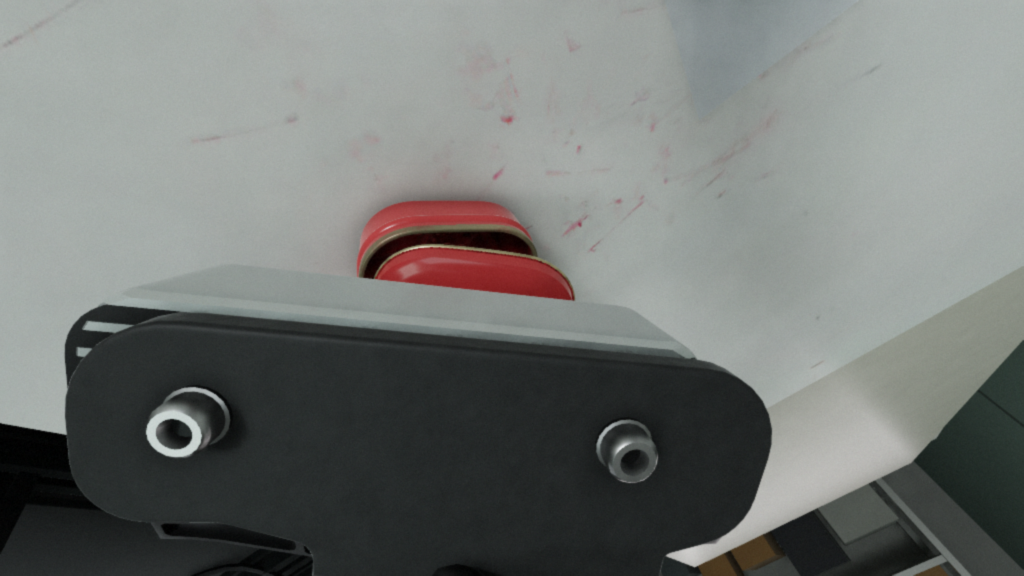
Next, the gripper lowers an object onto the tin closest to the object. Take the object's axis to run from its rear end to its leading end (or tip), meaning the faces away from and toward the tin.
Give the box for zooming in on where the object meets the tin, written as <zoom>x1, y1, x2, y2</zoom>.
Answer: <zoom>240, 90, 640, 490</zoom>
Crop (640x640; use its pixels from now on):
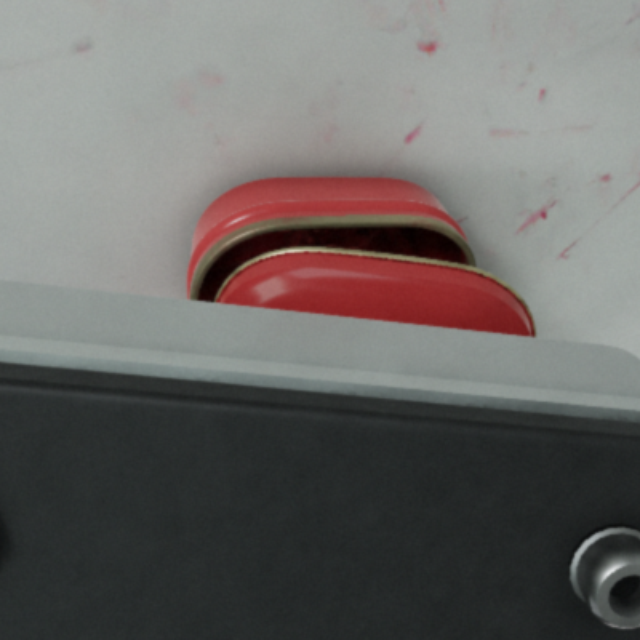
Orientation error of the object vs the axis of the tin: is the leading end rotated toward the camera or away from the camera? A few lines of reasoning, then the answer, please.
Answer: Leading end at [363, 437]
10 mm back along its center line: [361, 463]
If it were straight, that would be at [370, 464]
The difference has a component of 2.1 px toward the camera
At about 1.94 px/mm, that's 2.1 / 1.94 = 1.1 mm
Its rear end leans asin(1.1 / 10) = 6° that way, so its leading end points away from the camera
So: Away
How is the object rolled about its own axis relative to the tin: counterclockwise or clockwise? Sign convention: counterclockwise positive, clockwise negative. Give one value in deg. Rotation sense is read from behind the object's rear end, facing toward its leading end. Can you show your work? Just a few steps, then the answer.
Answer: Across its leading end, its midline runs from [218, 425] to [501, 449]
Matched to the tin, that would run from [218, 424] to [501, 449]
So it's rolled about 0°
So: 0
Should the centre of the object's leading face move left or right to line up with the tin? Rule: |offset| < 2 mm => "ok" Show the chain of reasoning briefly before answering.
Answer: Leading end at [363, 437], tin at [332, 393]
Gap along the axis ≈ 18.9 mm
Pushed straight on, it lands at [351, 391]
Its miss has a component of 18.1 px right
Scale that way ≈ 3.15 px/mm
Offset = 18.1 / 3.15 = 5.7 mm
So: Left
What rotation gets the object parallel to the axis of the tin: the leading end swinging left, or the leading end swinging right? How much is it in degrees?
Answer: 15° left
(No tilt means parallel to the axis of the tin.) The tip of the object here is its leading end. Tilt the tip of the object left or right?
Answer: Left
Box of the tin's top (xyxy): [190, 220, 477, 514]
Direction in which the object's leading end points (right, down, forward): [-0.03, -0.63, 0.78]
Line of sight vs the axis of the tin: 50°
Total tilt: 16°
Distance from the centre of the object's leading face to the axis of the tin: 5.9 mm
